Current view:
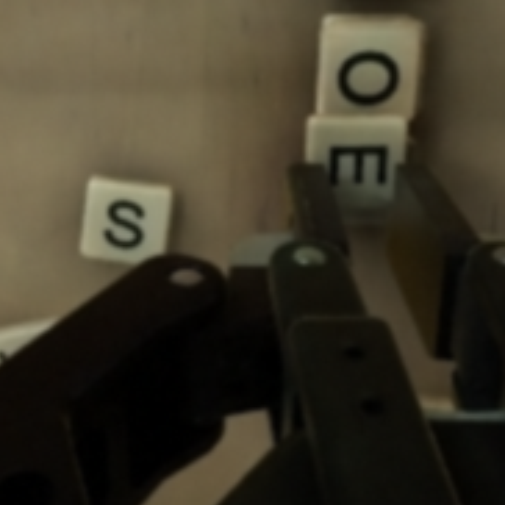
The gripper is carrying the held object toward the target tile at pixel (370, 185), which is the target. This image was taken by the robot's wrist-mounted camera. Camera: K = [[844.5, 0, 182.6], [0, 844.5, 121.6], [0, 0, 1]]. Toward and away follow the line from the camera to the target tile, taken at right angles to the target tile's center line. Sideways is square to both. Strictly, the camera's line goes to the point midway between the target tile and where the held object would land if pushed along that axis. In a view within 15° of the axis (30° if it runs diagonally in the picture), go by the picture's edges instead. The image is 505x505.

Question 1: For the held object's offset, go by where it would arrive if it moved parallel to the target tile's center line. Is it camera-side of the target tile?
Yes.

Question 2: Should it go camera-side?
No.

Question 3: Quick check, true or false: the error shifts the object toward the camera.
True
